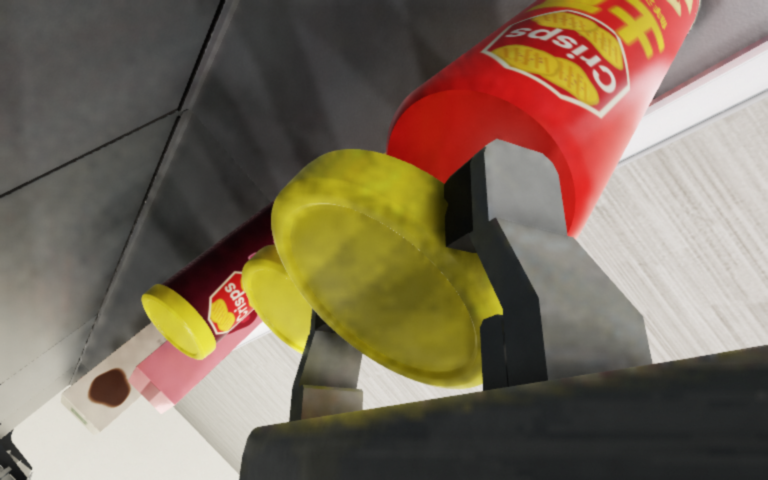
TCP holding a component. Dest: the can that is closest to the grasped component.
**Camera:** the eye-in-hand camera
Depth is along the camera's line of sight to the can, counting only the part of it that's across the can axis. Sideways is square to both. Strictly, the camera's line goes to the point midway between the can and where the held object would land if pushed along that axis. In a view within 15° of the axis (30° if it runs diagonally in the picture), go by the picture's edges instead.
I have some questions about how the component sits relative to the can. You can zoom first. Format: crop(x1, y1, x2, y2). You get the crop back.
crop(250, 0, 710, 460)
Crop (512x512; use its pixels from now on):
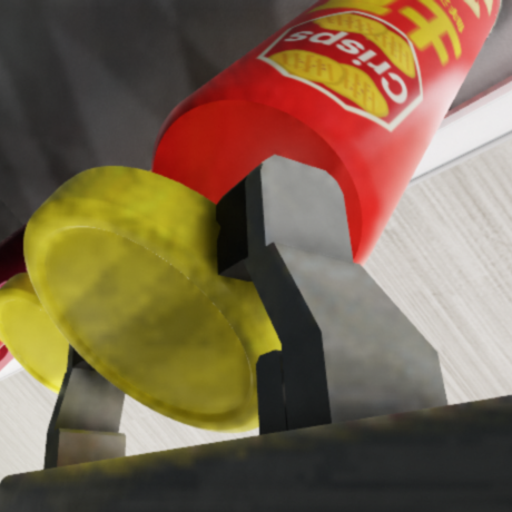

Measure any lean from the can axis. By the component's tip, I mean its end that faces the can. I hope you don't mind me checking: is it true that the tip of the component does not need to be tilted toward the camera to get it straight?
Yes

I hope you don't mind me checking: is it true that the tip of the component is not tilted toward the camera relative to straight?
No

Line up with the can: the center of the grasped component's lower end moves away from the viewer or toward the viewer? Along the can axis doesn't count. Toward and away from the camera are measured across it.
toward

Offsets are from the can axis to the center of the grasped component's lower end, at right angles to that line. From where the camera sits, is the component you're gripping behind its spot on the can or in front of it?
Behind

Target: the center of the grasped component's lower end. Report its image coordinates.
(166, 294)

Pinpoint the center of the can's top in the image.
(246, 209)

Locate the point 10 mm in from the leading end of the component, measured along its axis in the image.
(143, 322)

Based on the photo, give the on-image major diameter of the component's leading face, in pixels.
303 px

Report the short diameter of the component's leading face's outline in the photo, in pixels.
168 px

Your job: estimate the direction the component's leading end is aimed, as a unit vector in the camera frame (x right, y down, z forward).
[0.56, -0.61, 0.55]

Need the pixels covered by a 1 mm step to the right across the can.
3.7

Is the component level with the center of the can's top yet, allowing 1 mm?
no

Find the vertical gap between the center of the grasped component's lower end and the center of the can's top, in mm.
34 mm

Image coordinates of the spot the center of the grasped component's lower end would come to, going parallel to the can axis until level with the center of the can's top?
(231, 222)
